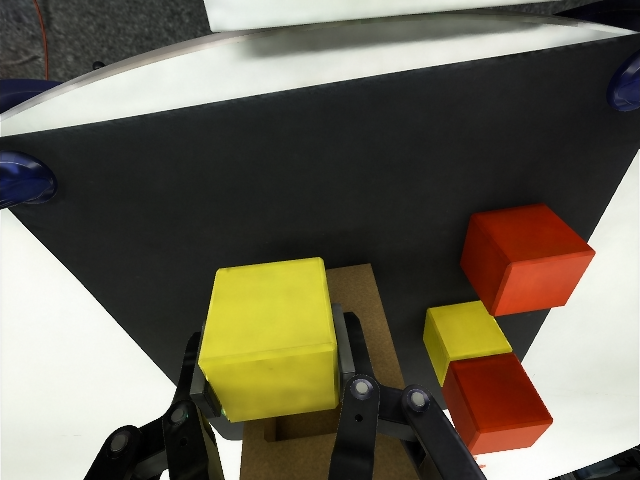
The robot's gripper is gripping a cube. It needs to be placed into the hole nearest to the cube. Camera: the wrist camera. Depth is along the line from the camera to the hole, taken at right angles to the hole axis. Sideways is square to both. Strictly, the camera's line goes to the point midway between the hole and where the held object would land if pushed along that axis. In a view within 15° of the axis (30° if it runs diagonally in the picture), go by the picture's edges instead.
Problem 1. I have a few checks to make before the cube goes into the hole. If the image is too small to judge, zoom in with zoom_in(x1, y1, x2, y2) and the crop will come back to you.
zoom_in(150, 170, 460, 480)
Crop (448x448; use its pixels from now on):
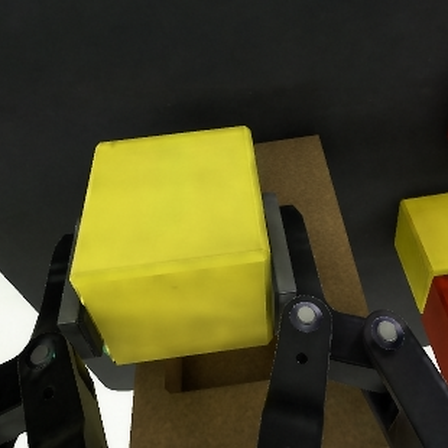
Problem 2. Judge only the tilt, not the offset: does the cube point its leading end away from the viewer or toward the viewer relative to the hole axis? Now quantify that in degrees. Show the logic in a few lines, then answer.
Leading end at (192, 282)
30 mm back along its center line: (179, 231)
If it were straight, that would be at (173, 234)
The difference has a component of 1.2 px away from the viewer
At about 2.7 px/mm, that's 1.2 / 2.7 = 0.4 mm
Its tail end leans asin(0.4 / 30) = 1° that way, so its leading end points toward the viewer
Final answer: 1° toward
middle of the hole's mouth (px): (236, 307)
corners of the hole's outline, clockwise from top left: (169, 254), (294, 237), (319, 373), (164, 394)
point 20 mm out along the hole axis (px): (228, 281)
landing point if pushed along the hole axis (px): (204, 313)
